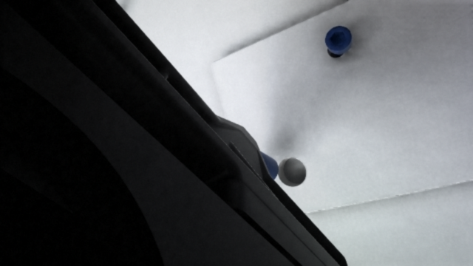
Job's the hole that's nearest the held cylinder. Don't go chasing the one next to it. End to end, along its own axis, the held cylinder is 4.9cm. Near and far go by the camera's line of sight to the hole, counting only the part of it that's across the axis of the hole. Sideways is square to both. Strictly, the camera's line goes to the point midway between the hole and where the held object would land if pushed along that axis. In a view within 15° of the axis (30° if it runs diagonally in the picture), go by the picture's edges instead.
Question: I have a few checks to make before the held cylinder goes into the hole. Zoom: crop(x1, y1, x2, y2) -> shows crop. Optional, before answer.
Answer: crop(230, 120, 350, 240)
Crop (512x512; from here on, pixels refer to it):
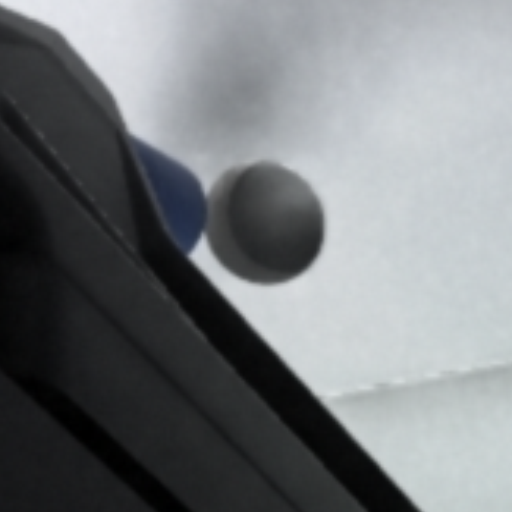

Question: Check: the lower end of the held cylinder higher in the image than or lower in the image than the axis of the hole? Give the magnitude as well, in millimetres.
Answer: 6 mm higher

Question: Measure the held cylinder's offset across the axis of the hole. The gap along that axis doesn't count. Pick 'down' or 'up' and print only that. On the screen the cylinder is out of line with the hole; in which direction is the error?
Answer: up

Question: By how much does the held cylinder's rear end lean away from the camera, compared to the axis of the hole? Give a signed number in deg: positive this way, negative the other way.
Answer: 2

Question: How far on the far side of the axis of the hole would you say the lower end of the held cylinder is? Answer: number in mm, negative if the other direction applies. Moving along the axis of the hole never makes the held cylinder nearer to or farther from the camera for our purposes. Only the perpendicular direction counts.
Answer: 9

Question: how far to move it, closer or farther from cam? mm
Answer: closer, 9 mm

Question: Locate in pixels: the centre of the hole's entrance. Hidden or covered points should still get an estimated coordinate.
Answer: (262, 222)

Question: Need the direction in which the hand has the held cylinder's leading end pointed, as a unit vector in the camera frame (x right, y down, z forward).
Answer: [0.52, 0.32, 0.79]

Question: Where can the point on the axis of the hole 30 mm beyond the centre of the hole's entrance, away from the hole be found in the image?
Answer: (204, 250)

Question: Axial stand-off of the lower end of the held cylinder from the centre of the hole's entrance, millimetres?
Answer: Unclear when looking along the axis: about 6 to 24 mm. A side view would settle it.

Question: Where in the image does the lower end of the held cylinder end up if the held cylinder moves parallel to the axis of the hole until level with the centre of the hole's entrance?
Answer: (183, 205)

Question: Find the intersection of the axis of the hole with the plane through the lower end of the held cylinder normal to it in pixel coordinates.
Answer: (236, 234)
